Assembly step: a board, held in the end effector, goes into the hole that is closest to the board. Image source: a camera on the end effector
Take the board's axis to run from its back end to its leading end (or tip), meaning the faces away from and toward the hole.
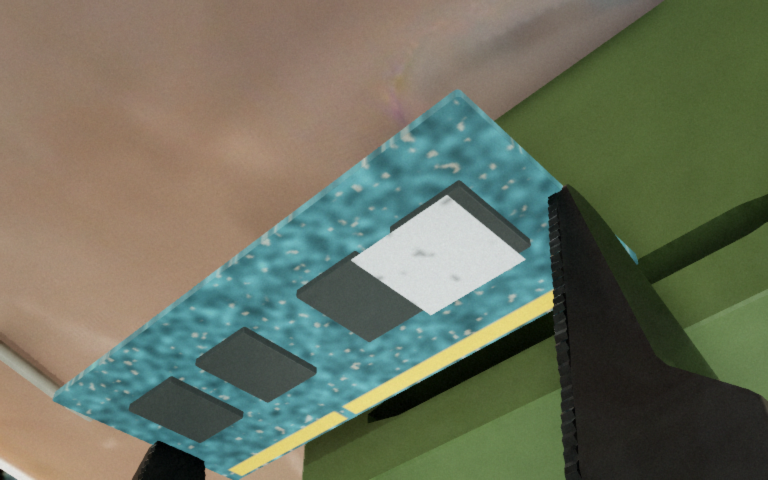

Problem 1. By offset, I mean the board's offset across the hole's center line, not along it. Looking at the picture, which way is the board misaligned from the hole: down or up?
Down
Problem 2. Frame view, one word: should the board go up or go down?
up
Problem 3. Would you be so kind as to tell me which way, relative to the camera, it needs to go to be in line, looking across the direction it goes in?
Toward the camera
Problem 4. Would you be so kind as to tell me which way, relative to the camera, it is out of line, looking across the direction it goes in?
Away from the camera
